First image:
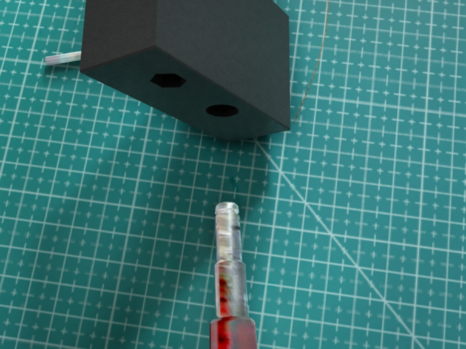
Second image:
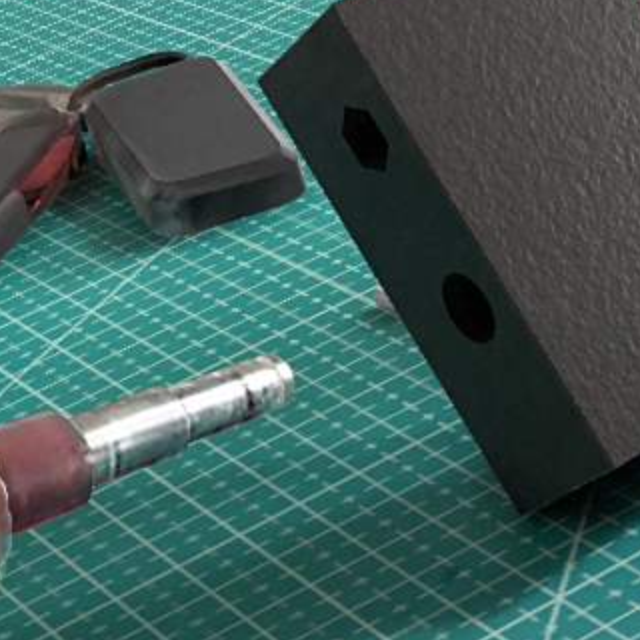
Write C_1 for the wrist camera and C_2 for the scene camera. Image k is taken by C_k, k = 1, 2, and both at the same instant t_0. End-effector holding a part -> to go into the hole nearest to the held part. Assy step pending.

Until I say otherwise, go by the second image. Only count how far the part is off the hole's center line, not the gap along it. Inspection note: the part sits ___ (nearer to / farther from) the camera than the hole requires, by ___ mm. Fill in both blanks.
Nearer to, 5 mm
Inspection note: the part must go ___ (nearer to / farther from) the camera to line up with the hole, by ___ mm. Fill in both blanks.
Farther from, 5 mm
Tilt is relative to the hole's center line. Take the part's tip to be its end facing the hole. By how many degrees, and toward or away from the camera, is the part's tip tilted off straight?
9 degrees, away from the camera.
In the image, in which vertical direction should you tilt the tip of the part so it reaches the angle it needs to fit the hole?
Up
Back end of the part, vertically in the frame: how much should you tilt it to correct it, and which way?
7°, down
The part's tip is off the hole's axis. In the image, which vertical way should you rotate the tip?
Up
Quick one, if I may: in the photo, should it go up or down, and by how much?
Down, 4 mm
